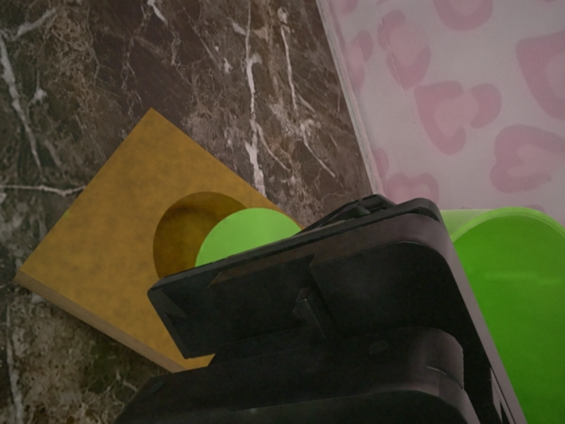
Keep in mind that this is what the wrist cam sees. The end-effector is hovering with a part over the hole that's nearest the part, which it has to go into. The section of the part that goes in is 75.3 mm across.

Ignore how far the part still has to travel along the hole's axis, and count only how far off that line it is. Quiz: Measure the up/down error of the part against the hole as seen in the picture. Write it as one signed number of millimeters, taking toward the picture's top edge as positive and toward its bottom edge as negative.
-19.8 mm

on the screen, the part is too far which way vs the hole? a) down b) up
a

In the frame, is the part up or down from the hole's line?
It's down from the line in the frame.

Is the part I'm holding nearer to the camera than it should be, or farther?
It's farther than it should be.

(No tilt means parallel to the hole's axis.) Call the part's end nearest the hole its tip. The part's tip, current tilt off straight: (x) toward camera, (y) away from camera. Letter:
y

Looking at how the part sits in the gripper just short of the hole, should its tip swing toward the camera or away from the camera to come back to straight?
Its tip should swing 10° toward the camera.

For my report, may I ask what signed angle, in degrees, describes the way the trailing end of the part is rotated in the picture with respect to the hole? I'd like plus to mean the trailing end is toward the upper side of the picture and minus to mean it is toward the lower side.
-14°

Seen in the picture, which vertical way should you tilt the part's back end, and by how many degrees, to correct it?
Up, 14°
